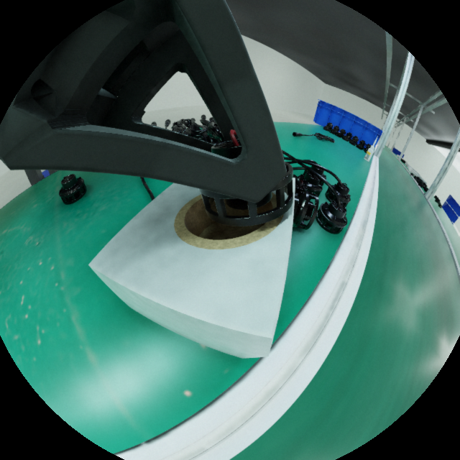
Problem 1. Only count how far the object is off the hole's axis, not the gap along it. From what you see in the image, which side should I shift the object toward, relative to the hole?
The left
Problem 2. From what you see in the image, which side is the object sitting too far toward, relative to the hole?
The right
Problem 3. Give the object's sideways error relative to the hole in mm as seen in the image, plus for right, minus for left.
+10.0 mm
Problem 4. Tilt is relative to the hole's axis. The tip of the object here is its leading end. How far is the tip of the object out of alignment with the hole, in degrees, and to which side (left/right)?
2 degrees, right
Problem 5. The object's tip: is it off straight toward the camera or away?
Toward, by 3°.
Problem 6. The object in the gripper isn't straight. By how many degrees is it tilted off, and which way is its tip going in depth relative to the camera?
3°, tip toward the camera
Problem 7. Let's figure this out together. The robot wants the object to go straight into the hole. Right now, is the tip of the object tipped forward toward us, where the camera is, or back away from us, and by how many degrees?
Forward toward us, 3 degrees.
